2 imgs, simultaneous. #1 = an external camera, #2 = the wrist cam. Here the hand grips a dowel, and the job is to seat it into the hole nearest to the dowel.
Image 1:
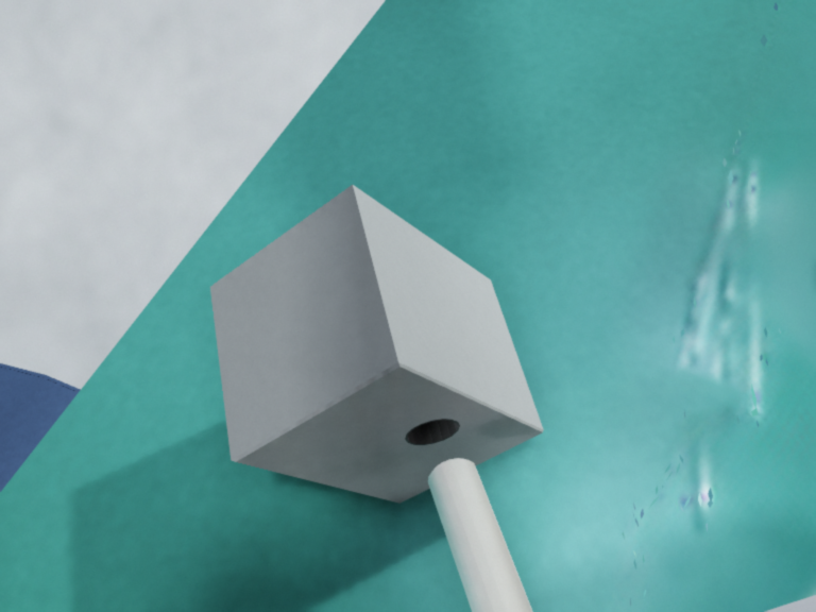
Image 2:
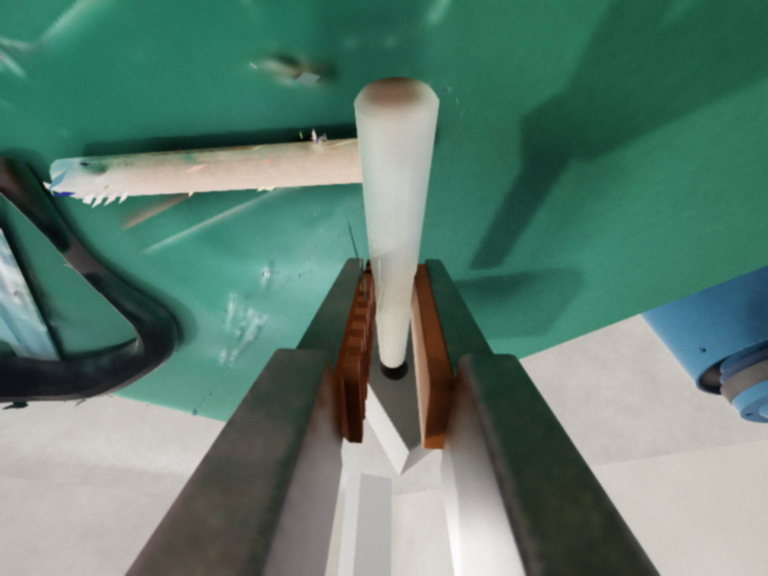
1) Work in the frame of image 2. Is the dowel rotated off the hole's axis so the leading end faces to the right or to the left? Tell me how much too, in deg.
Right, 2°
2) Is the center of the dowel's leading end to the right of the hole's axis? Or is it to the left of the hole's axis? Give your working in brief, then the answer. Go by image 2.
Leading end at (392, 356), hole at (394, 367)
Gap along the axis ≈ 9.4 mm
Pushed straight in, it lands at (391, 366)
Its miss has a component of 3.5 px to the left
Scale that way ≈ 2.24 px/mm
Offset = 3.5 / 2.24 = 1.6 mm
Answer: Left
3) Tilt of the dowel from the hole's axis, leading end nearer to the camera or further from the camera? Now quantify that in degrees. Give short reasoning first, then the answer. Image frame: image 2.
Leading end at (392, 356)
50 mm back along its center line: (393, 294)
If it were straight, that would be at (403, 267)
The difference has a component of 25.2 px nearer to the camera
At about 2.49 px/mm, that's 25.2 / 2.49 = 10.1 mm
Its back end leans asin(10.1 / 50) = 12° that way, so its leading end points further from the camera
Answer: Further, 12°
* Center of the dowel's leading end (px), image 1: (450, 470)
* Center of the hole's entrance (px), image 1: (432, 432)
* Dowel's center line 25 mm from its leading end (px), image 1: (489, 578)
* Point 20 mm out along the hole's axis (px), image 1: (456, 520)
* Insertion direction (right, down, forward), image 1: [-0.23, -0.81, 0.54]
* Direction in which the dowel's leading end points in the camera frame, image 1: [-0.26, -0.68, 0.69]
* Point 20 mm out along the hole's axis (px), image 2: (398, 342)
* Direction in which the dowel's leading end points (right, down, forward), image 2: [0.02, 0.54, 0.84]
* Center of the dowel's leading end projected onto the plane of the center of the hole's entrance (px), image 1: (439, 431)
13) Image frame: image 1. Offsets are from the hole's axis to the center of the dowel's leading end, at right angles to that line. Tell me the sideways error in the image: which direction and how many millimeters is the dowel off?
Right, 1.5 mm
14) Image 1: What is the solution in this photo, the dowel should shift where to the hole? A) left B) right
A
